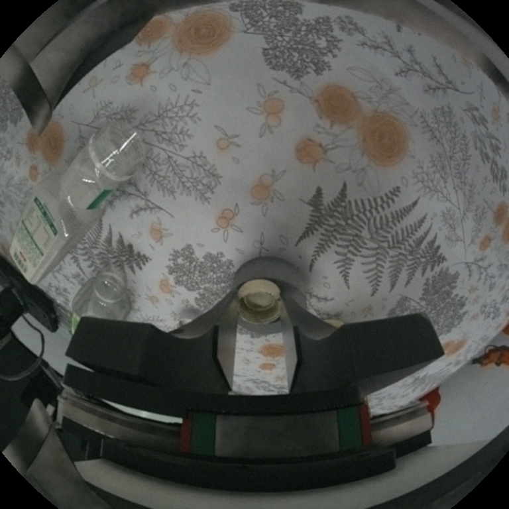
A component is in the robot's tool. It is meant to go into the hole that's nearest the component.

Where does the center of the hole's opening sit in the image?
[266, 309]

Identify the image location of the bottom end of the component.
[259, 295]

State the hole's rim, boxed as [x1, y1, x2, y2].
[245, 294, 287, 323]

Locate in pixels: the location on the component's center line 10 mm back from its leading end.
[259, 305]

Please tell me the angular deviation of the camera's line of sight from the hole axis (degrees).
45°

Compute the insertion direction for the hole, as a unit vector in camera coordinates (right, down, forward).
[0.08, -0.51, 0.86]

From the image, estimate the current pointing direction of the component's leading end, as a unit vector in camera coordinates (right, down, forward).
[0.03, -0.51, 0.86]

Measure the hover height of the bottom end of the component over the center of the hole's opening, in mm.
5.5 mm

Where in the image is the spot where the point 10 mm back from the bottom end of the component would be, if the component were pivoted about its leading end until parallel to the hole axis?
[258, 305]

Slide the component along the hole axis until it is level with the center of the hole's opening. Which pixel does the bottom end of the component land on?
[260, 291]

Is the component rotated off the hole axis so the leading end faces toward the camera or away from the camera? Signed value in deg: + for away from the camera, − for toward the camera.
0

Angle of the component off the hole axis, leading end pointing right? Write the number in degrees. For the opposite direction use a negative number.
-3

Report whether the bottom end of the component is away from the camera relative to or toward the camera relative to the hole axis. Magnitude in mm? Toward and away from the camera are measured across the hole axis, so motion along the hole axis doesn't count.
toward, 19.0 mm

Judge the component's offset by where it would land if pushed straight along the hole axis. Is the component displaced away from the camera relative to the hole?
No

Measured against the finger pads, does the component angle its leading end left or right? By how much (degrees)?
0°
